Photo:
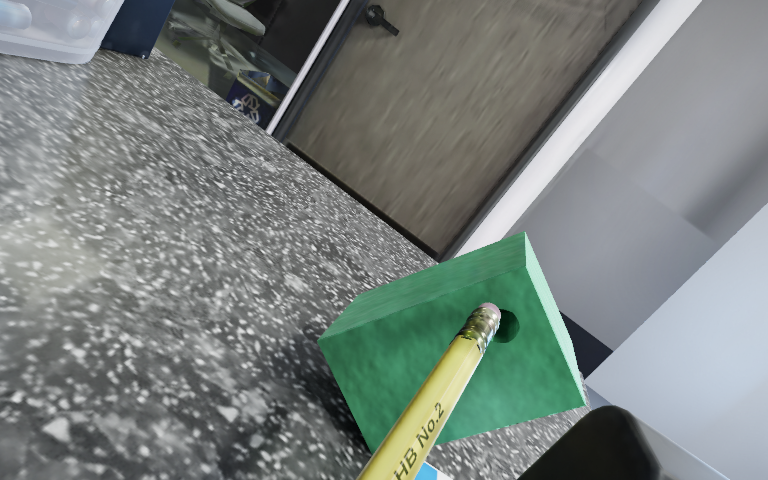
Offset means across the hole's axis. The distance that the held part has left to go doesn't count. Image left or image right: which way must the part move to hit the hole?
Image right
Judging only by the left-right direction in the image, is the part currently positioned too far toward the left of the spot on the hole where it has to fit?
Yes
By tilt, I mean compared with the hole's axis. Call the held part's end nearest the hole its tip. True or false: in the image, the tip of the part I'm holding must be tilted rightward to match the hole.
False
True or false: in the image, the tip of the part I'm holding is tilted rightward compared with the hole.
True
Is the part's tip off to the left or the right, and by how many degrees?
The right, 11°
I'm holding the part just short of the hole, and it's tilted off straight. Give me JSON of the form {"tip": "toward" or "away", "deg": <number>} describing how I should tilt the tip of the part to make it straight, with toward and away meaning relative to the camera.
{"tip": "away", "deg": 6}
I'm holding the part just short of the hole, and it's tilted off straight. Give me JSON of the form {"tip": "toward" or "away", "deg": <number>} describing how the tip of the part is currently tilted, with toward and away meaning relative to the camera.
{"tip": "toward", "deg": 6}
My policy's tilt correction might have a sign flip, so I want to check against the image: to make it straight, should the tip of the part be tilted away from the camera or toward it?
The tip should be tilted away from the camera.
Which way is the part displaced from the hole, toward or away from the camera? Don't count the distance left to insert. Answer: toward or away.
toward
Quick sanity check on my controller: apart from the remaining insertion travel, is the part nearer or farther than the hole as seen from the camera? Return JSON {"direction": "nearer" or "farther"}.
{"direction": "nearer"}
